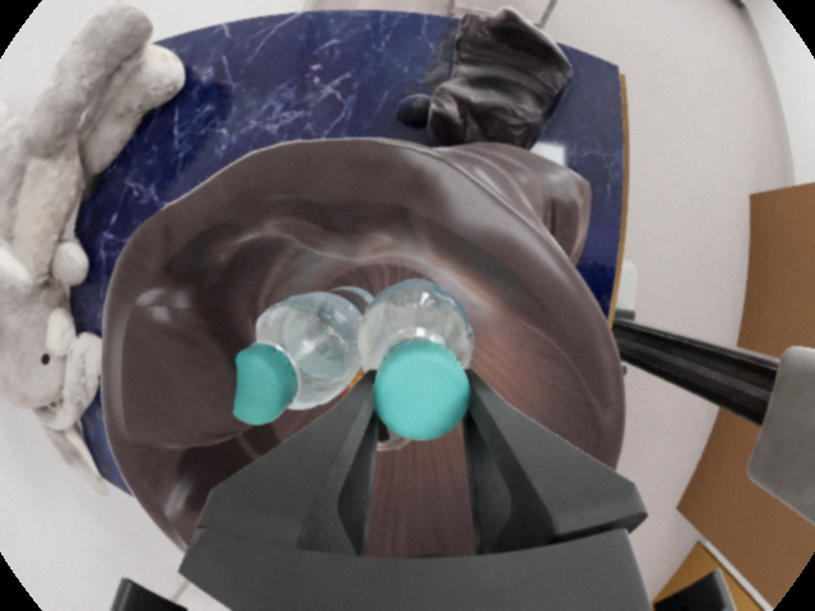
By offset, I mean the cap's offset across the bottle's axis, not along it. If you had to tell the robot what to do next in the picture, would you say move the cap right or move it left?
I'd say move it left.
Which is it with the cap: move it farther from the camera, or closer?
Move it closer to the camera, 1.5 mm.
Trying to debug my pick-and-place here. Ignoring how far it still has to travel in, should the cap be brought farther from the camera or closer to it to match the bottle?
Closer
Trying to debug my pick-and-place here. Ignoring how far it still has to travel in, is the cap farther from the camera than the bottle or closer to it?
Farther
